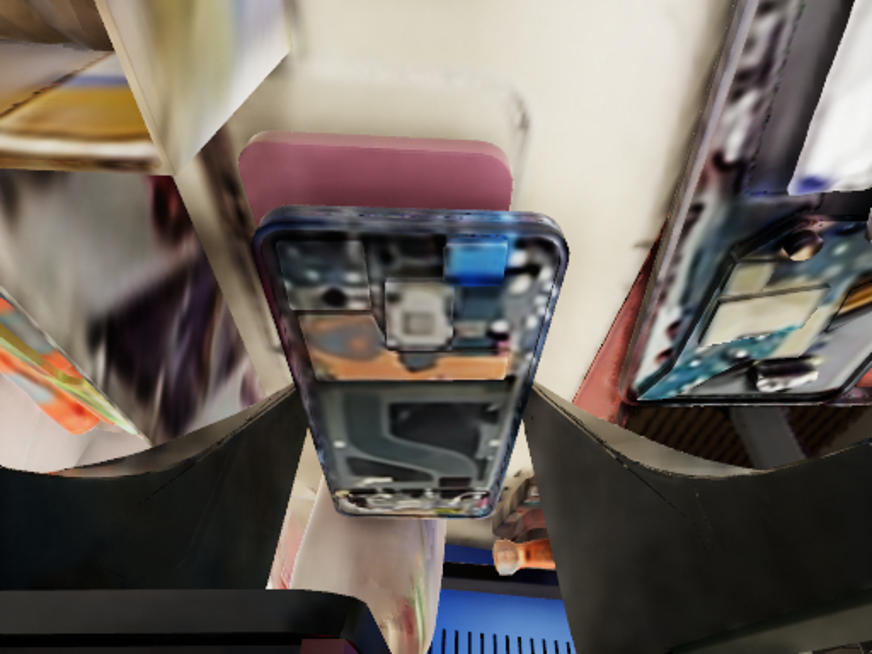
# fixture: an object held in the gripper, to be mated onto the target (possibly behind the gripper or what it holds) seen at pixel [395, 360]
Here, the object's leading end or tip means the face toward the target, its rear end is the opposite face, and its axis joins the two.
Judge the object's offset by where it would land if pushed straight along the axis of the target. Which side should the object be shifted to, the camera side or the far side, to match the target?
The camera side, 7.0 mm.

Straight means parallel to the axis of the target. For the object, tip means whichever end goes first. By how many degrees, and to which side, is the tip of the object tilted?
4.0° to the left

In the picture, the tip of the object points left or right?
left

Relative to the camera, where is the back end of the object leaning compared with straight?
Toward the camera

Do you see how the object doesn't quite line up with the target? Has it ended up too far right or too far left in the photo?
It's ended up too far right.

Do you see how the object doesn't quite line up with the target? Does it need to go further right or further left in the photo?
It needs to go further left.

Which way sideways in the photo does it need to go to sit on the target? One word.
left
